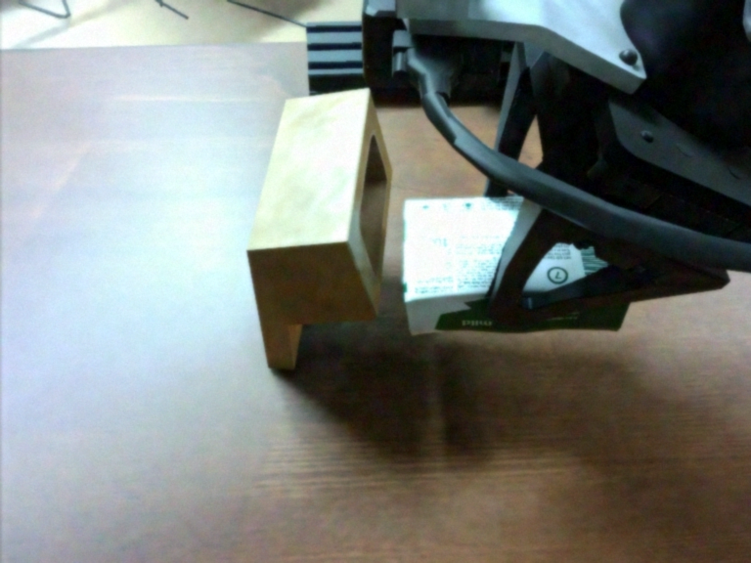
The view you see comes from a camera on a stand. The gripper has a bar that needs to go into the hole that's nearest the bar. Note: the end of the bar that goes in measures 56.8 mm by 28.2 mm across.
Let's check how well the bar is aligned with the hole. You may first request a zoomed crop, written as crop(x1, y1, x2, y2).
crop(270, 80, 670, 480)
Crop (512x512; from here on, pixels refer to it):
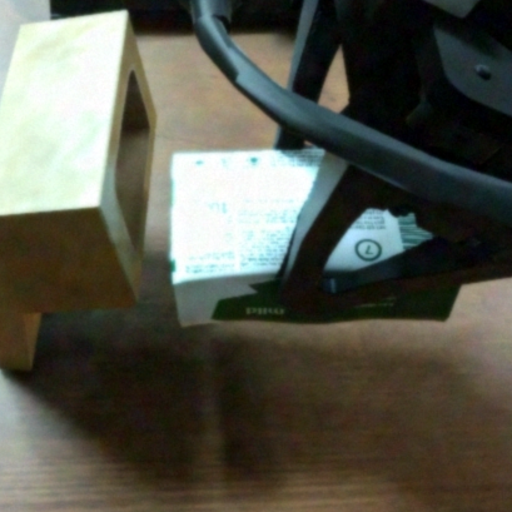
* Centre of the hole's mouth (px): (133, 153)
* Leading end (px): (172, 234)
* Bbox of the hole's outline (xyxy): [115, 70, 150, 251]
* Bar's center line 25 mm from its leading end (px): (249, 232)
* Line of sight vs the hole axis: 77 degrees
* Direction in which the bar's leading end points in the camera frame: [-1.00, 0.02, 0.08]
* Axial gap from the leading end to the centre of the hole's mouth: 10.5 mm
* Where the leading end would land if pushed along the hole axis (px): (141, 236)
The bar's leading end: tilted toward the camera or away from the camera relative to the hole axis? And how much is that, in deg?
9 degrees toward
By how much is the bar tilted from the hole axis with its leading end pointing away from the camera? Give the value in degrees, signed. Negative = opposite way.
-9
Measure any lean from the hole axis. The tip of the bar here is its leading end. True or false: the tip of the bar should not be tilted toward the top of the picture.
True
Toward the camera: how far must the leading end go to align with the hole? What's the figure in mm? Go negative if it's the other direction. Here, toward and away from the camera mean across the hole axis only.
+0.5
